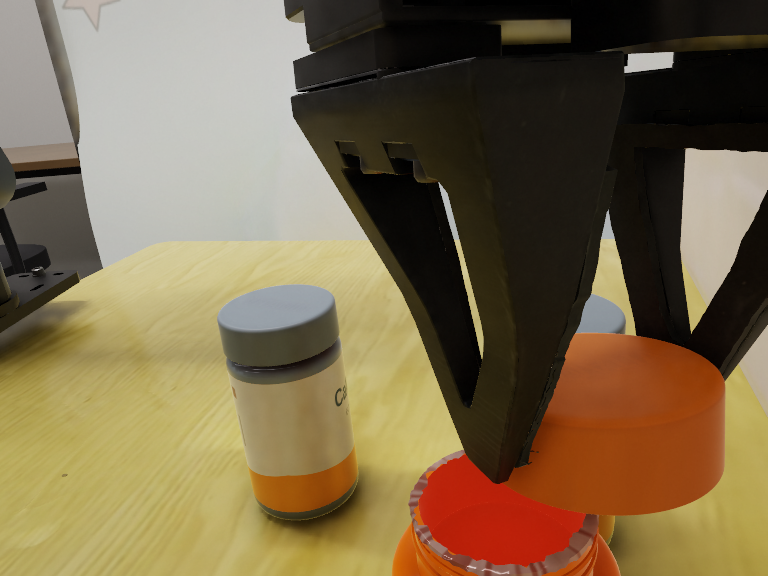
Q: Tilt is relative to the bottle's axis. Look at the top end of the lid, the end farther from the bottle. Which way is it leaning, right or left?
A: Left
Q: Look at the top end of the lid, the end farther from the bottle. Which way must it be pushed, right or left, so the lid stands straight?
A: Right
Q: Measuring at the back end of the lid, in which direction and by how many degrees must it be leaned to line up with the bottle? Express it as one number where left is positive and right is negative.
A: -3°
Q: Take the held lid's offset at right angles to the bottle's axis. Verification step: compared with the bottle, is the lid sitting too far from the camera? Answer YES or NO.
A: YES
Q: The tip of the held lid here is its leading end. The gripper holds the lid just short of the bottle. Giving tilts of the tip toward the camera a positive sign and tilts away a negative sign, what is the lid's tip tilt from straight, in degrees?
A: +7°
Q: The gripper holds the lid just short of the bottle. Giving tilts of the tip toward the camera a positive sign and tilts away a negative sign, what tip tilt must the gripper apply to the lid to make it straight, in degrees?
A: -7°
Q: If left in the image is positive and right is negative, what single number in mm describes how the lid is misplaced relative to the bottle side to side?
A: -19.8 mm
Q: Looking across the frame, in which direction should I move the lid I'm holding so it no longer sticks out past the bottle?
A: To the left.
